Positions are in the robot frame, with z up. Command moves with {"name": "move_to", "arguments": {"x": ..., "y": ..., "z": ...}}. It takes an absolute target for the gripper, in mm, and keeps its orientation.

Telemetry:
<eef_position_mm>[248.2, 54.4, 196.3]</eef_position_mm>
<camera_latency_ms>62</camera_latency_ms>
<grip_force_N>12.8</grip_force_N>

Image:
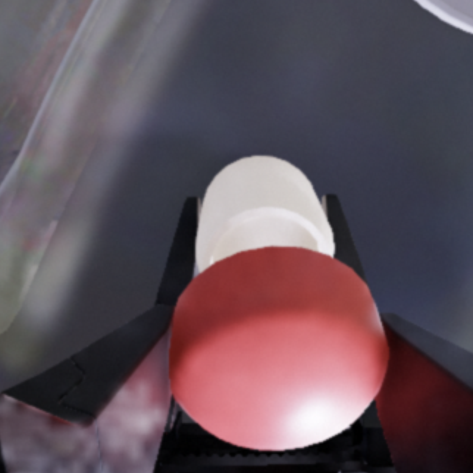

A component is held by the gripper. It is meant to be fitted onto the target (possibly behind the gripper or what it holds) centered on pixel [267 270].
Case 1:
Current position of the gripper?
[248.2, 54.4, 196.3]
